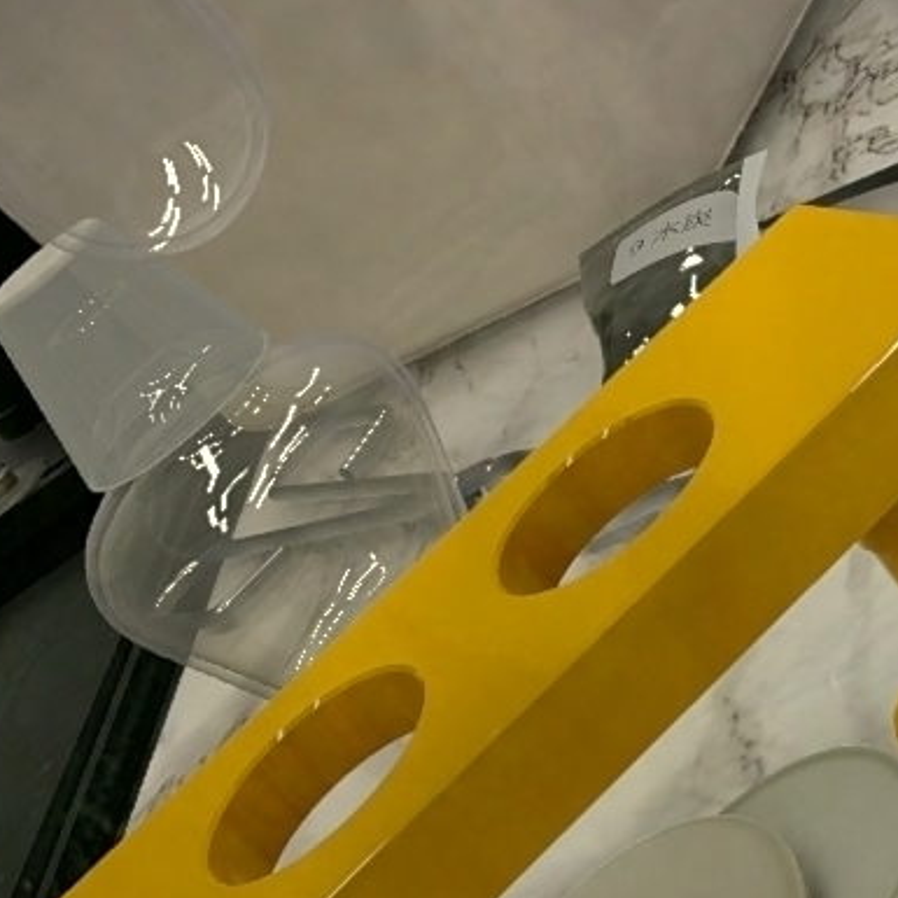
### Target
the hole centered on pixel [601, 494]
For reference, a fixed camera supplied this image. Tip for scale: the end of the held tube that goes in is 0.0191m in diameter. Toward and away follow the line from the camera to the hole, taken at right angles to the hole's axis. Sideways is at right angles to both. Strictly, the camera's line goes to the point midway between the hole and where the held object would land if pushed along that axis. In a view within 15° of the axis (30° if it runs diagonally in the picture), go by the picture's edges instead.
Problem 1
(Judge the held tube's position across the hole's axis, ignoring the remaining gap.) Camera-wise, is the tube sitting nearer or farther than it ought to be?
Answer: nearer

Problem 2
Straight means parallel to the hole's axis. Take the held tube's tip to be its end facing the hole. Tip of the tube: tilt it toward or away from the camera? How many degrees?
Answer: Away, 8°

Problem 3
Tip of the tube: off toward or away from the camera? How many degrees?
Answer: Toward, 8°

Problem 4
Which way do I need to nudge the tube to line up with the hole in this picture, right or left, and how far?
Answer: Right, 9 mm
